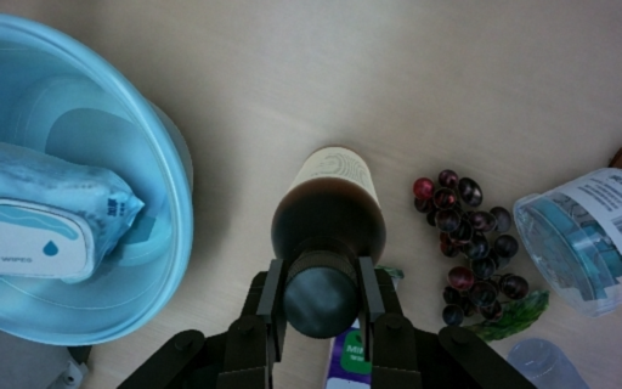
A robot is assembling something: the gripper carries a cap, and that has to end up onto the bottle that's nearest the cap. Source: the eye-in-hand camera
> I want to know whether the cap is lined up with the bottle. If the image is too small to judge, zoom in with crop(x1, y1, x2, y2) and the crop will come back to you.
crop(270, 210, 400, 340)
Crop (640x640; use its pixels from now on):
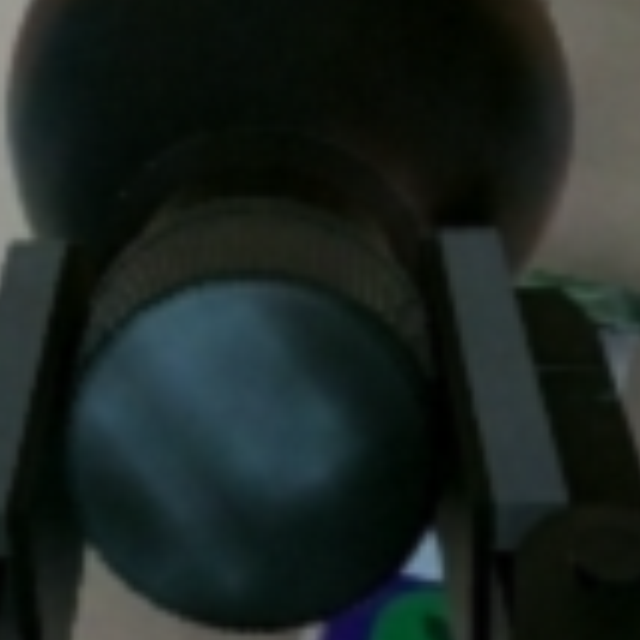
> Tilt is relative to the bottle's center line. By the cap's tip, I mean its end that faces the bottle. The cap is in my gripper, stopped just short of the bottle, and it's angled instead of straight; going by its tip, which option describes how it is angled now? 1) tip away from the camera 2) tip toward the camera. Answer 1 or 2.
1
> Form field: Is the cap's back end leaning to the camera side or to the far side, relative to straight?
The back end leans 9° to the camera side.
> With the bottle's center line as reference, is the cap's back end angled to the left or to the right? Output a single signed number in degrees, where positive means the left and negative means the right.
-2
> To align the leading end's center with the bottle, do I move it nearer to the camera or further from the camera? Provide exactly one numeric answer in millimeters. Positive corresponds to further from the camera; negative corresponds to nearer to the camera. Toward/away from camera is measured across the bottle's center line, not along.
0
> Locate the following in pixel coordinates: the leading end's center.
(256, 366)
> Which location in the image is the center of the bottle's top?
(265, 285)
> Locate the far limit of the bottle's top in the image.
(247, 430)
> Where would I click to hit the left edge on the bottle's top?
(96, 261)
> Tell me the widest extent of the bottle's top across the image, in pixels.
341 px
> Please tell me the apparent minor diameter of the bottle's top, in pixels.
297 px
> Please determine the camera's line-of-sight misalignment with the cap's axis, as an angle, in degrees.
24 deg
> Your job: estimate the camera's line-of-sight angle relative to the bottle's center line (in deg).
30 deg
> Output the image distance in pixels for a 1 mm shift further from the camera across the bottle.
9.4
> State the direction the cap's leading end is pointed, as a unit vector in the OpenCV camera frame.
[0.05, -0.15, 0.99]
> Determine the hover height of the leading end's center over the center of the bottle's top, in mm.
14 mm
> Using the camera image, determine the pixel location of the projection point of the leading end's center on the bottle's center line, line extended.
(255, 364)
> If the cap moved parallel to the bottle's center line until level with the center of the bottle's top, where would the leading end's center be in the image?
(266, 287)
